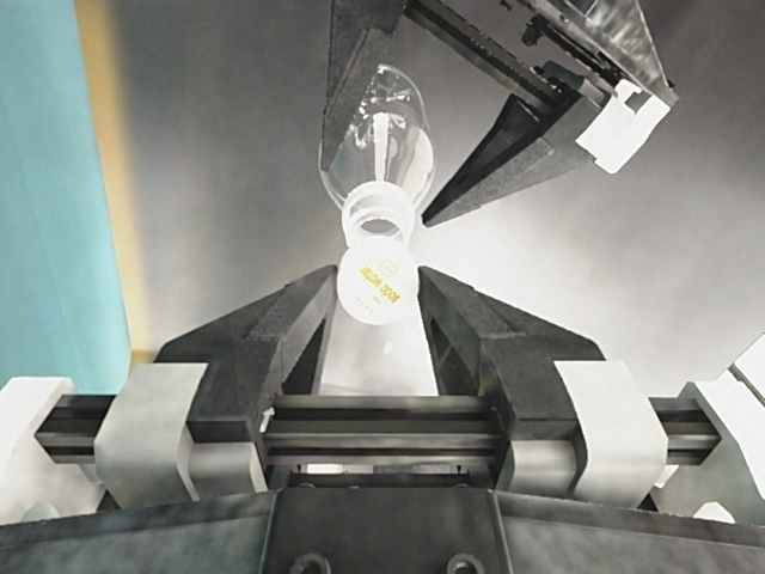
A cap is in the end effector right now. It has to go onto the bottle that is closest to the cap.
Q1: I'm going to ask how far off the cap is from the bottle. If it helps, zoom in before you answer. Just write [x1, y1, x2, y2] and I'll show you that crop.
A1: [280, 150, 470, 340]
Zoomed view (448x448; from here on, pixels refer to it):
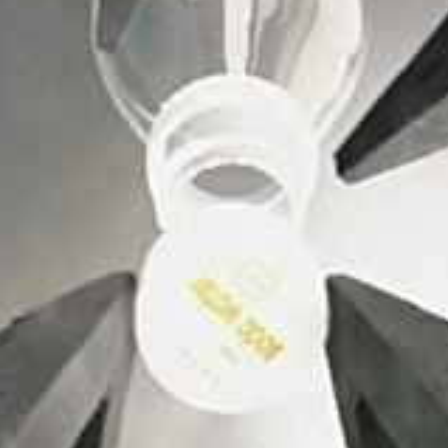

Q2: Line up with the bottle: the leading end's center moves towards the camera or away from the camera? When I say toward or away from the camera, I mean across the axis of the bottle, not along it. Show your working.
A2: Leading end at [230, 293], bottle at [231, 218]
Gap along the axis ≈ 11.1 mm
Pushed straight on, it lands at [230, 256]
Its miss has a component of 38.3 px away from the camera
Scale that way ≈ 4.83 px/mm
Offset = 38.3 / 4.83 = 7.9 mm
So: Towards

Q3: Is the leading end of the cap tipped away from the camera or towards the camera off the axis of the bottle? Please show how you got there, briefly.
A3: If it were straight, the cap would be seen about 36° from end-on
It's seen about 14° from end-on
Its tail end leans 36 - 14 = 22° towards the camera, so its leading end points away from the camera
So: Away

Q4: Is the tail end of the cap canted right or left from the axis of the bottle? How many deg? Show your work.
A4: Leading end at [230, 293]
10 mm back along its center line: [230, 308]
If it were straight, that would be at [230, 329]
The difference has a component of 0.4 px right
At about 6.26 px/mm, that's 0.4 / 6.26 = 0.1 mm
Its tail end leans asin(0.1 / 10) = 1° that way, so its leading end points left
So: Right, 1°

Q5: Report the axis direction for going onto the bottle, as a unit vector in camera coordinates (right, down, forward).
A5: [-0.01, -0.61, 0.79]

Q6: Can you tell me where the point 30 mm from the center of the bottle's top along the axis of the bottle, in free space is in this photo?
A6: [232, 324]

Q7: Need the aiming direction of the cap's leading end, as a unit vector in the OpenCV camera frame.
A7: [-0.02, -0.27, 0.96]

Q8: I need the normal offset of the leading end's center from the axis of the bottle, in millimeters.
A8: 7.9 mm
